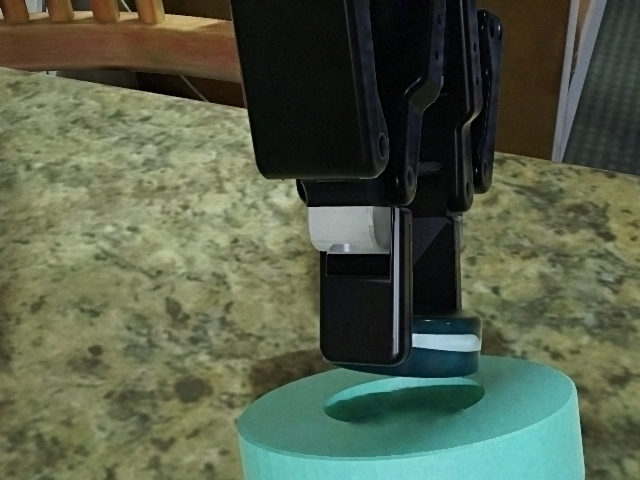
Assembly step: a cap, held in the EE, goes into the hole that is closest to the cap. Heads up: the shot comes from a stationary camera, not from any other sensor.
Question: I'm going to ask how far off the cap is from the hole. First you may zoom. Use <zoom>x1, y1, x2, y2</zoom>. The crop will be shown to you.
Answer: <zoom>270, 220, 530, 480</zoom>
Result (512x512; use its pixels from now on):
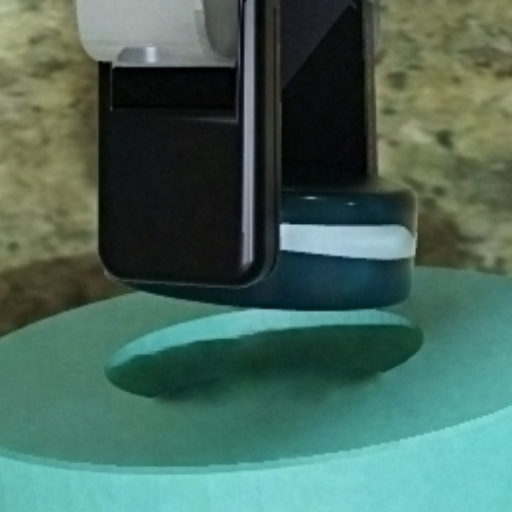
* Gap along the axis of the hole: 8.3 mm
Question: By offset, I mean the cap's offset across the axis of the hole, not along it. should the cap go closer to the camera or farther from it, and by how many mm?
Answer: closer to the camera, 2.9 mm
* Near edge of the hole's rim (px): [268, 399]
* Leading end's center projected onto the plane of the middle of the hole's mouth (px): [264, 344]
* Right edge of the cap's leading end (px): [410, 294]
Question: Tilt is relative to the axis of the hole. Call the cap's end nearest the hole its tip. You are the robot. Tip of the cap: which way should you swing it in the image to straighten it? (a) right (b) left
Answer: a
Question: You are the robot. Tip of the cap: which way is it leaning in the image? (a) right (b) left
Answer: b
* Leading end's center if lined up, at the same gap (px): [255, 289]
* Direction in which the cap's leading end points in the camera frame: [-0.06, 1.00, 0.03]
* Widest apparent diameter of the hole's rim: 321 px
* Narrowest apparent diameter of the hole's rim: 91 px
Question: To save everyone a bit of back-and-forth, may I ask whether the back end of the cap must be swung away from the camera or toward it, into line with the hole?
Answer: Toward
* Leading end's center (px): [256, 283]
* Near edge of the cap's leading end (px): [262, 309]
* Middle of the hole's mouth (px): [262, 350]
